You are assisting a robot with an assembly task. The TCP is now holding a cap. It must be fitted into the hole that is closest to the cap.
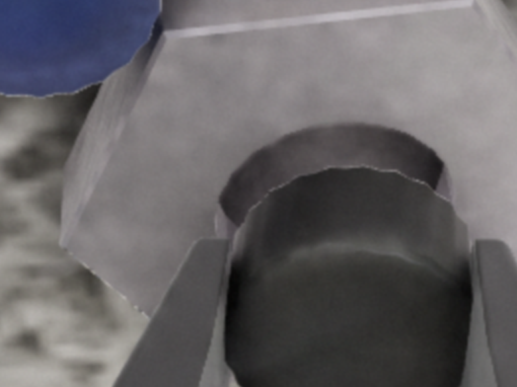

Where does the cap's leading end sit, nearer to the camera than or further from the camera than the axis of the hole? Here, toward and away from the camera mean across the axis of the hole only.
Nearer
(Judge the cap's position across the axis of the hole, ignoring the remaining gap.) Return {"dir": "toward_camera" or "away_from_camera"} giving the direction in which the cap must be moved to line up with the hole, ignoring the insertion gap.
{"dir": "away_from_camera"}
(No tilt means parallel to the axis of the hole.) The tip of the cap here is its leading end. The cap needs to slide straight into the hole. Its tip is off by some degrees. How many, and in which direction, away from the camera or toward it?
7 degrees, away from the camera.
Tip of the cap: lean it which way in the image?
Left
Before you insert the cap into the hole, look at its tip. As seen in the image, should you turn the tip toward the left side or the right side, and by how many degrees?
The left side, 7 degrees
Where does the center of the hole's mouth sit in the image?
(336, 216)
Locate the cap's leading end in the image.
(352, 260)
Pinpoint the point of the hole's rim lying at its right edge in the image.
(456, 196)
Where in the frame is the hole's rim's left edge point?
(215, 236)
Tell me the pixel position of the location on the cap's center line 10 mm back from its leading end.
(351, 325)
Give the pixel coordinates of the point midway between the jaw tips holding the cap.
(348, 277)
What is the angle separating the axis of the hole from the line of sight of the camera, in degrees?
43
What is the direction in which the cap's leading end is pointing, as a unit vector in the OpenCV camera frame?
[0.00, -0.62, 0.78]
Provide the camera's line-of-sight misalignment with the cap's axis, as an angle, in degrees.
39
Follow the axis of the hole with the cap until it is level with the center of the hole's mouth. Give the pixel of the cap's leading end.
(339, 184)
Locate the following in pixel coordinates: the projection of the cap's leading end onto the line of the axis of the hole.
(348, 293)
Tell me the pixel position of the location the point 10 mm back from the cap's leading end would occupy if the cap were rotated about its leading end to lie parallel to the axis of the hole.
(364, 332)
